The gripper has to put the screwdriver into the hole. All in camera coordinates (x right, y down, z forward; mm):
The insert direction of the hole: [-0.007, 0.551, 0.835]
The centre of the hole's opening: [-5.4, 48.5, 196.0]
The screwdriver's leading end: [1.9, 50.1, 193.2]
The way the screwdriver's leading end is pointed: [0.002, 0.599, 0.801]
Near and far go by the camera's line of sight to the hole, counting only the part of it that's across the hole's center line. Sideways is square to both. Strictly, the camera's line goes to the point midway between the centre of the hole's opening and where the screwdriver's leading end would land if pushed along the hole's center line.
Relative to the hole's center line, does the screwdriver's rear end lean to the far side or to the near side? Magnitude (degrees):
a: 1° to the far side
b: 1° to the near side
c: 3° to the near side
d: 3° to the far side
d

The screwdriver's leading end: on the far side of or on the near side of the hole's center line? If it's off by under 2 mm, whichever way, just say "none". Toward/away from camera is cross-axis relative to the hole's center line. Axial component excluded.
near side

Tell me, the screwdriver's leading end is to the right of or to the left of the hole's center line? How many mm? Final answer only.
7.3 mm right

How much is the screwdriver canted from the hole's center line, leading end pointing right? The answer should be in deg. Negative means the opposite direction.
0
